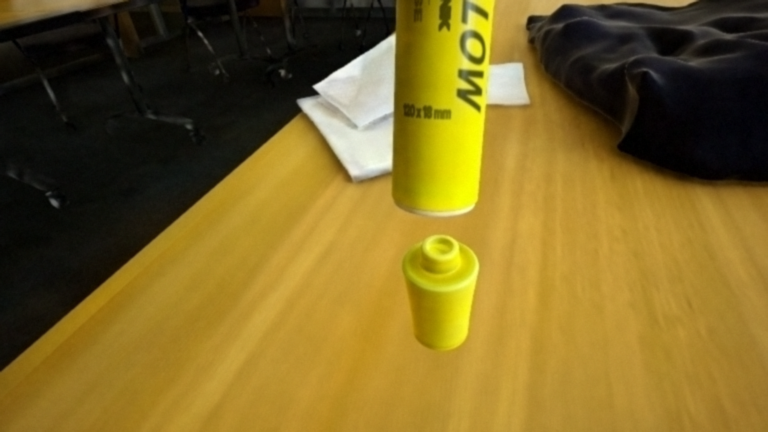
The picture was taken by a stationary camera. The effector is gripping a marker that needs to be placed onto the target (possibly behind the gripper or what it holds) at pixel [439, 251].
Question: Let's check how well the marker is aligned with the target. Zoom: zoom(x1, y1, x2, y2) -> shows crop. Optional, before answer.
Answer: zoom(320, 60, 570, 310)
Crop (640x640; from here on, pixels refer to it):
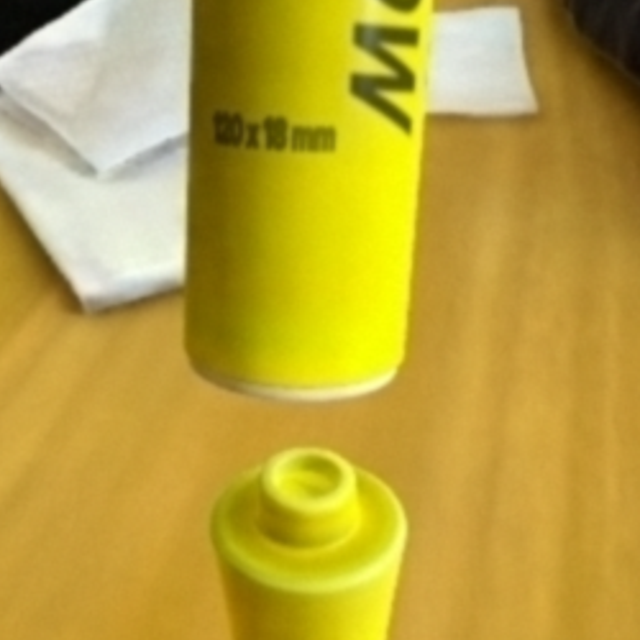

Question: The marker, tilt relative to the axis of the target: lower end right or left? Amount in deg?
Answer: left, 4°

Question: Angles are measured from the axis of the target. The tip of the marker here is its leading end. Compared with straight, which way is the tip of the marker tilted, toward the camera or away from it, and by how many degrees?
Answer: Toward the camera, 14°

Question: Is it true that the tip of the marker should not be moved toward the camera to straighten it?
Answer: Yes

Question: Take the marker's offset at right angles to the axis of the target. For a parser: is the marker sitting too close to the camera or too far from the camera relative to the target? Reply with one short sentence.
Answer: It is too close to the camera.

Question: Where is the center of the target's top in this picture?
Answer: [306, 490]

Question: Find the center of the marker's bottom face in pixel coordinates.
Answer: [290, 363]

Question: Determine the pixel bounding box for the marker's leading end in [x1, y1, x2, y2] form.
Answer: [183, 329, 400, 405]

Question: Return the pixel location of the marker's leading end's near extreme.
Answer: [292, 405]

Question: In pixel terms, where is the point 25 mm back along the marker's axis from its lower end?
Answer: [309, 53]

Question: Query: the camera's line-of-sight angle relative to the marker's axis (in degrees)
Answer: 70°

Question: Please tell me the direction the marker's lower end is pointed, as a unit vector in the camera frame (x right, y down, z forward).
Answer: [-0.01, 0.92, 0.38]

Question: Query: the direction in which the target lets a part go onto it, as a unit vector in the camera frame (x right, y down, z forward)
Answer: [0.08, 0.81, 0.58]

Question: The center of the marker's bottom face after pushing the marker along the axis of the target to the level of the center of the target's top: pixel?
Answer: [292, 501]

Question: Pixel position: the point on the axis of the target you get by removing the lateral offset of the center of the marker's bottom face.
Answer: [305, 353]
